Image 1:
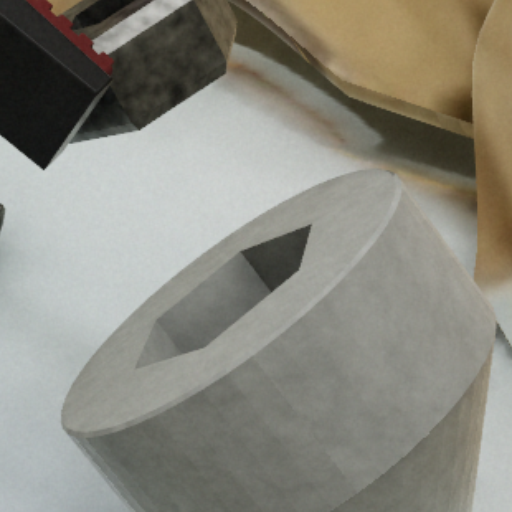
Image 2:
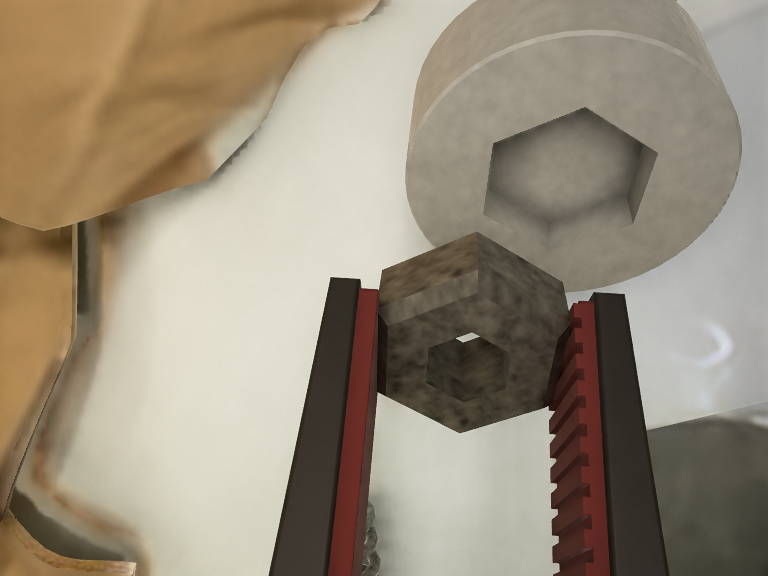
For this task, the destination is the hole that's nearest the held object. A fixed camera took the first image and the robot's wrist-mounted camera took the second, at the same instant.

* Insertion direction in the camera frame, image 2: [0.09, -0.73, 0.68]

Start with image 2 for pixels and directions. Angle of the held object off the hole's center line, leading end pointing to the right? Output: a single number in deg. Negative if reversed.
-2
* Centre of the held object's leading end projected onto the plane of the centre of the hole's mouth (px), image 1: x=262, y=234
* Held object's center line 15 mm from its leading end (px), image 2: x=467, y=366
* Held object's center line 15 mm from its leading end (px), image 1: x=108, y=9
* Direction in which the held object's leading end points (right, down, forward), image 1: [0.49, 0.79, 0.36]
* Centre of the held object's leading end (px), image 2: x=466, y=310
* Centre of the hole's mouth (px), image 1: x=223, y=296
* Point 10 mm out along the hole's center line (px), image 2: x=570, y=218
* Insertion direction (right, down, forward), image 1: [0.61, 0.77, 0.20]
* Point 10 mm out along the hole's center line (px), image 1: x=185, y=246
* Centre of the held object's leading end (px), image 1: x=153, y=89

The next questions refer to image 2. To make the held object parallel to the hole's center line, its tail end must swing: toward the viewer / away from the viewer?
Away
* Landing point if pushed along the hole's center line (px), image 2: x=468, y=201

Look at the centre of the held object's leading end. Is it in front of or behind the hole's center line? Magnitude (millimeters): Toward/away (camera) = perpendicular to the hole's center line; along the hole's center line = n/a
Behind, 2.2 mm

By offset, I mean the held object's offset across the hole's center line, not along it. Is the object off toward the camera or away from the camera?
away from the camera
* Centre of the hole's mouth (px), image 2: x=565, y=185

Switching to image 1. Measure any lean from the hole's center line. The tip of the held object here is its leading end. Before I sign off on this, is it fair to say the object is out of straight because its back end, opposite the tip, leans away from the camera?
No

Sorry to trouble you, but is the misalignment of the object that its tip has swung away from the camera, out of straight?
Yes

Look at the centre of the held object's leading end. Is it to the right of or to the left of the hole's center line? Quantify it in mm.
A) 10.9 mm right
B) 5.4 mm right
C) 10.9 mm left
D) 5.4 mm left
A
